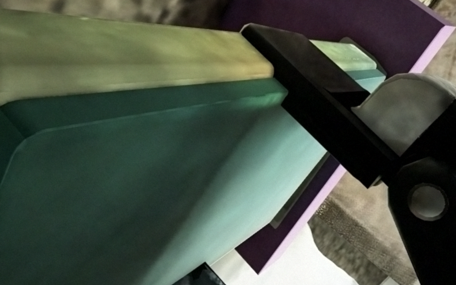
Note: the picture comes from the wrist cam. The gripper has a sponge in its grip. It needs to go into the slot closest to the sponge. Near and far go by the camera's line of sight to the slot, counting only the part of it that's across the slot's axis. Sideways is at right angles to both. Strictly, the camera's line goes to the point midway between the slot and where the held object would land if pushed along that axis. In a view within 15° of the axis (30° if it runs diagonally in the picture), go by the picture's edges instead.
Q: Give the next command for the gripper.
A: Tilt the sponge's tail end 7 degrees away from the viewer, pivoting on its leading end. Move the sponge 5.4 mm away from the viewer. Then guide it straight in.
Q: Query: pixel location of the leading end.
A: x=307, y=140
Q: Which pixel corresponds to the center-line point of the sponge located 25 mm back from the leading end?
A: x=274, y=154
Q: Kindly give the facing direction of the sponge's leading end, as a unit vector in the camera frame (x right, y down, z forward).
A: [0.41, -0.14, 0.90]
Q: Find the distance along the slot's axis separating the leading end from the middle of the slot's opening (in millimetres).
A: 7.0
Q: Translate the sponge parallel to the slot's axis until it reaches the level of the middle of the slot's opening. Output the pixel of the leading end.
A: x=317, y=136
